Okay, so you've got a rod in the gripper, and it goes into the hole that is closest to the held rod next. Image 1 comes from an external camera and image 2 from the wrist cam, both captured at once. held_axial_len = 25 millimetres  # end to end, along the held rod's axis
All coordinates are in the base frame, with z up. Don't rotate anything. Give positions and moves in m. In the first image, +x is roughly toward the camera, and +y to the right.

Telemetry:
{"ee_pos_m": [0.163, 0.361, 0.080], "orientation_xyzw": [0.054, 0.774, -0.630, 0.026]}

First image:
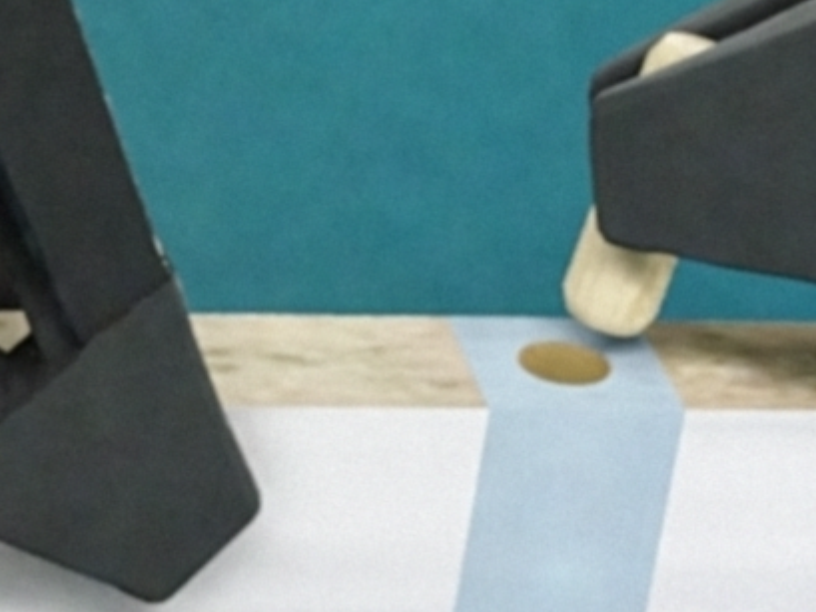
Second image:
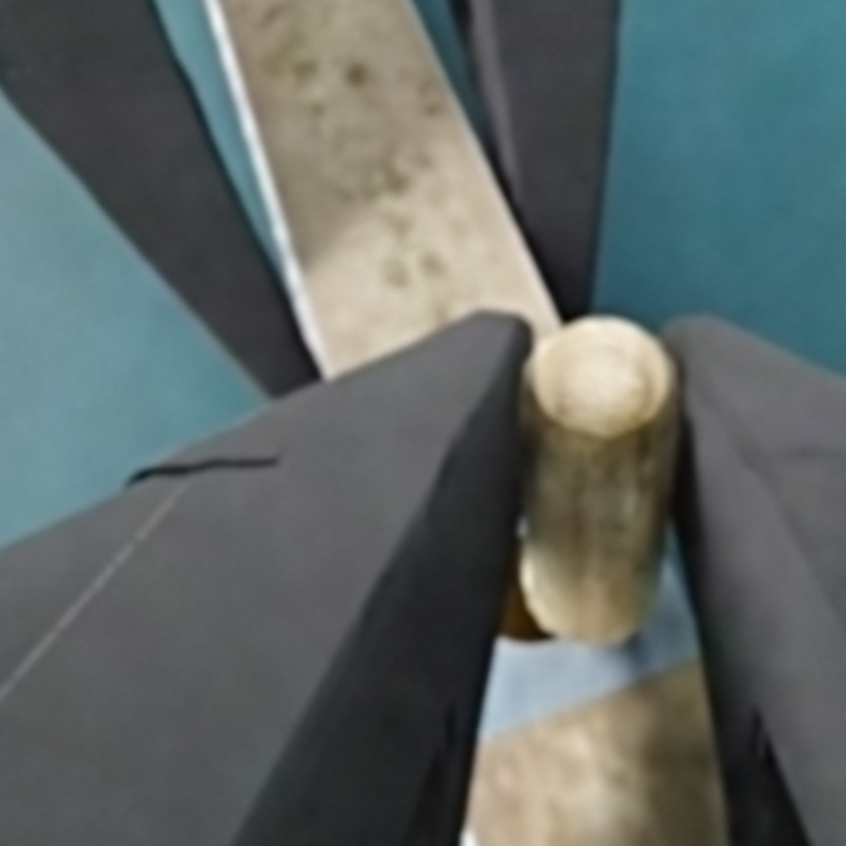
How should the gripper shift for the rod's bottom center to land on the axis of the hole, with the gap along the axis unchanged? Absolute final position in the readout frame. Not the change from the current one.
[0.167, 0.358, 0.080]
